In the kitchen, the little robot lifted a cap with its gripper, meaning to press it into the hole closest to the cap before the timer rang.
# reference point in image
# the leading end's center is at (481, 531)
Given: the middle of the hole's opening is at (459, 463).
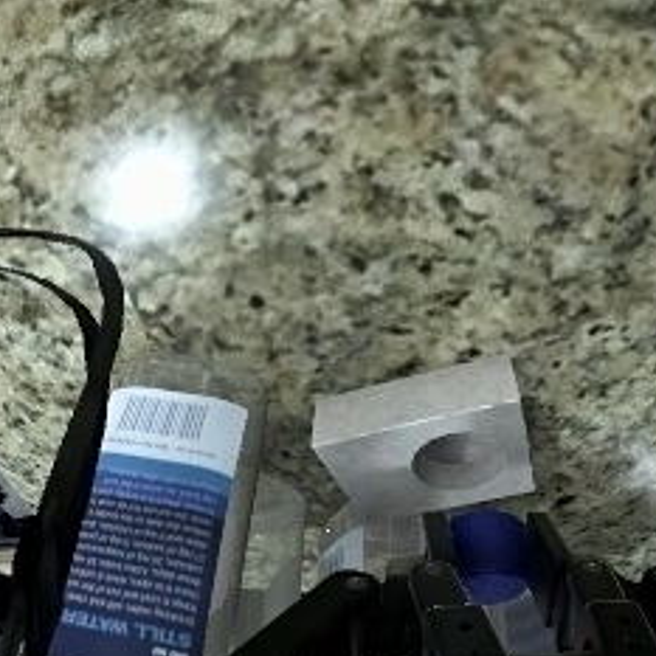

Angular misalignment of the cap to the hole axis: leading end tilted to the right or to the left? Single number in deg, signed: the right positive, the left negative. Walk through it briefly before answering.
Leading end at (481, 531)
20 mm back along its center line: (486, 585)
If it were straight, that would be at (488, 585)
The difference has a component of 1.6 px to the left
At about 3.13 px/mm, that's 1.6 / 3.13 = 0.5 mm
Its back end leans asin(0.5 / 20) = 1° that way, so its leading end points to the right
So: 1
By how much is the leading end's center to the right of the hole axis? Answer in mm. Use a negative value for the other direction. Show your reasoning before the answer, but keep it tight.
Leading end at (481, 531), hole at (459, 463)
Gap along the axis ≈ 32.8 mm
Pushed straight in, it lands at (472, 455)
Its miss has a component of 13.4 px to the right
Scale that way ≈ 2.64 px/mm
Offset = 13.4 / 2.64 = 5.1 mm
So: 5.1
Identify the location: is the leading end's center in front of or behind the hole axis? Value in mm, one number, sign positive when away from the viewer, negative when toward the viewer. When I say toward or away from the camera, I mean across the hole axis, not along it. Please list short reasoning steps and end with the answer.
Leading end at (481, 531), hole at (459, 463)
Gap along the axis ≈ 32.8 mm
Pushed straight in, it lands at (472, 455)
Its miss has a component of 6.2 px toward the viewer
Scale that way ≈ 1.61 px/mm
Offset = 6.2 / 1.61 = 3.9 mm
So: -3.9
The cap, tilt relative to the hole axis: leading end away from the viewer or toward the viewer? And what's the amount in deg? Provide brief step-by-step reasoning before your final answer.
If it were straight, the cap would be seen about 61° from end-on
It's seen about 60° from end-on
Its back end leans 61 - 60 = 1° toward the viewer, so its leading end points away from the viewer
So: away, 1°
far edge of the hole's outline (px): (463, 490)
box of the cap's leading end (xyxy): [437, 507, 526, 552]
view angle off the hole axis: 53°
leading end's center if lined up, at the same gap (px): (467, 538)
